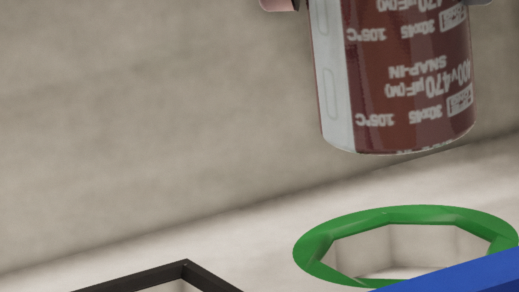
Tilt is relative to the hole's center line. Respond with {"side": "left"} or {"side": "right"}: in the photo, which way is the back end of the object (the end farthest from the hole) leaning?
{"side": "left"}

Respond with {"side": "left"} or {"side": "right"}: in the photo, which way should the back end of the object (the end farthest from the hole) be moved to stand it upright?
{"side": "right"}

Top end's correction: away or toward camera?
away

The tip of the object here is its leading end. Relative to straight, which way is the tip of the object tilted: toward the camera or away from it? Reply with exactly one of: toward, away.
away

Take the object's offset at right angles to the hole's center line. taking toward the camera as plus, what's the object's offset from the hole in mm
-4.0 mm
